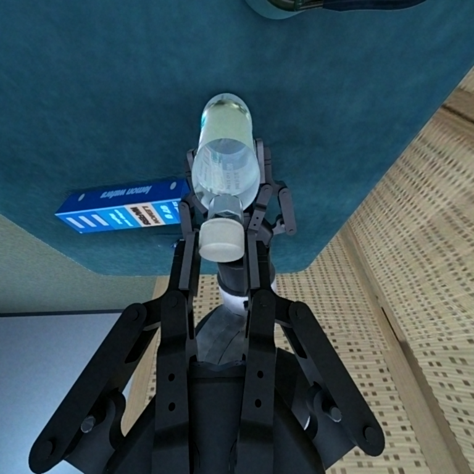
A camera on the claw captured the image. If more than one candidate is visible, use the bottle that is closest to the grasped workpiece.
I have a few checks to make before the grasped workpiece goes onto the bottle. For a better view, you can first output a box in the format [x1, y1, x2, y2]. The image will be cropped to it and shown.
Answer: [170, 170, 270, 270]
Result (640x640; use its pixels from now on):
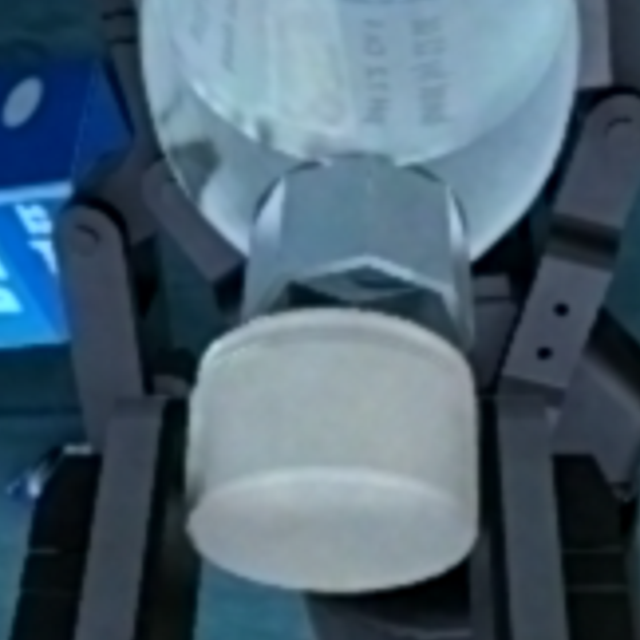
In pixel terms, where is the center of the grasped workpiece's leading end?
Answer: (337, 384)
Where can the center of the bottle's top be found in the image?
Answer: (359, 337)
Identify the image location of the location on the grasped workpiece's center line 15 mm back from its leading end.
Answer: (332, 508)
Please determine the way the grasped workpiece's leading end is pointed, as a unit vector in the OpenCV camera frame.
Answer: [-0.01, -0.87, 0.48]
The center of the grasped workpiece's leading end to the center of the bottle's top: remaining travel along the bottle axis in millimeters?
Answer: 3.8 mm
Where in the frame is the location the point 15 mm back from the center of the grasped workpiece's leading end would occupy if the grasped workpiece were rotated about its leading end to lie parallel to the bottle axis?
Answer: (334, 500)
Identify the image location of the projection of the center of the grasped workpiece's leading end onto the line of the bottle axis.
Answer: (359, 364)
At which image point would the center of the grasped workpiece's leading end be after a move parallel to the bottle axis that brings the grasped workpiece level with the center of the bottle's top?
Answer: (337, 358)
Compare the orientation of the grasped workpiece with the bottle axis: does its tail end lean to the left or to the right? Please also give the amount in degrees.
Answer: Left, 1°
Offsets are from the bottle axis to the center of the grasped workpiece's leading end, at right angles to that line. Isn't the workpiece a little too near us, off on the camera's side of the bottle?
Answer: No
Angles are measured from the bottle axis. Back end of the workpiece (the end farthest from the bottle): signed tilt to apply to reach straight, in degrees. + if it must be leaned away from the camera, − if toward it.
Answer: -7°
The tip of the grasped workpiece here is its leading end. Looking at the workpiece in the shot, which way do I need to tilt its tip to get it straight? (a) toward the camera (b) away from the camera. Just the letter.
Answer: b
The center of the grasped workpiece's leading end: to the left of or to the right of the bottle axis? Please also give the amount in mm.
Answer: Left, 2.4 mm
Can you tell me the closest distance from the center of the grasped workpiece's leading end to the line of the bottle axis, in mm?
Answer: 4.3 mm
